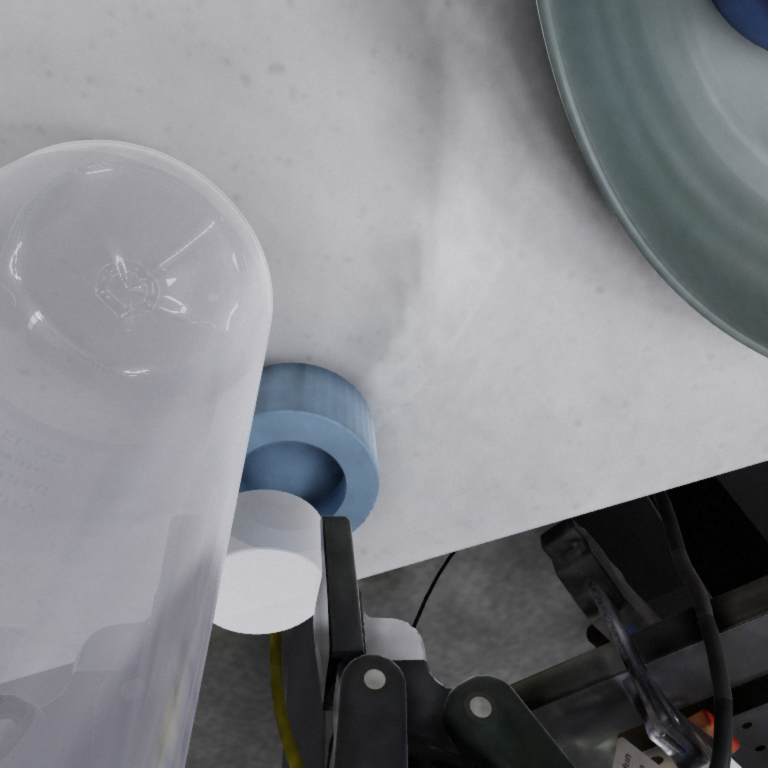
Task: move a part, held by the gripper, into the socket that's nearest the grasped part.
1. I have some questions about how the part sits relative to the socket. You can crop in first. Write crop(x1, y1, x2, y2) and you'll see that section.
crop(170, 350, 410, 590)
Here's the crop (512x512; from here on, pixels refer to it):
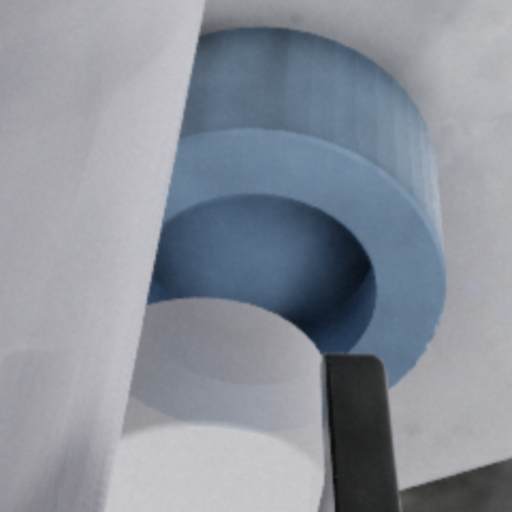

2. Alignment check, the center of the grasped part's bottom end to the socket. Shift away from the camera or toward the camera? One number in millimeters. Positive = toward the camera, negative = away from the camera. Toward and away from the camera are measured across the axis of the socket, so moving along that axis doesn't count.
-0.3

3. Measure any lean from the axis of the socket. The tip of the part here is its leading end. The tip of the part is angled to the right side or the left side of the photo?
It is angled to the left side.

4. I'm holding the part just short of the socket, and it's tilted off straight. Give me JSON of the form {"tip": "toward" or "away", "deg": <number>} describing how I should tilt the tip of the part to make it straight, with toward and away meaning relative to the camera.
{"tip": "away", "deg": 4}

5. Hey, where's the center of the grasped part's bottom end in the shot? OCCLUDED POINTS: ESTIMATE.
(198, 393)

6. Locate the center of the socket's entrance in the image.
(255, 293)

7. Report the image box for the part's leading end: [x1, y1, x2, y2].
[64, 297, 329, 479]

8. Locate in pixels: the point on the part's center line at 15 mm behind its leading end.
(194, 500)

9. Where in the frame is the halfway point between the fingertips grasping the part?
(197, 411)

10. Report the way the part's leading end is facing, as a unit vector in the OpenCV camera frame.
[-0.12, -0.57, 0.82]

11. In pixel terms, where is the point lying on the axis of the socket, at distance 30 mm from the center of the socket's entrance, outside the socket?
(239, 470)

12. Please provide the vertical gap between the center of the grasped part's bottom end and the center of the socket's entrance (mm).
18.9 mm

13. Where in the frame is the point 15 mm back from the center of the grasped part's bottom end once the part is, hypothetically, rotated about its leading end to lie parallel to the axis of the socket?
(185, 493)

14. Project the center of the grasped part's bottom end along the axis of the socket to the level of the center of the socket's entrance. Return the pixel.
(212, 288)
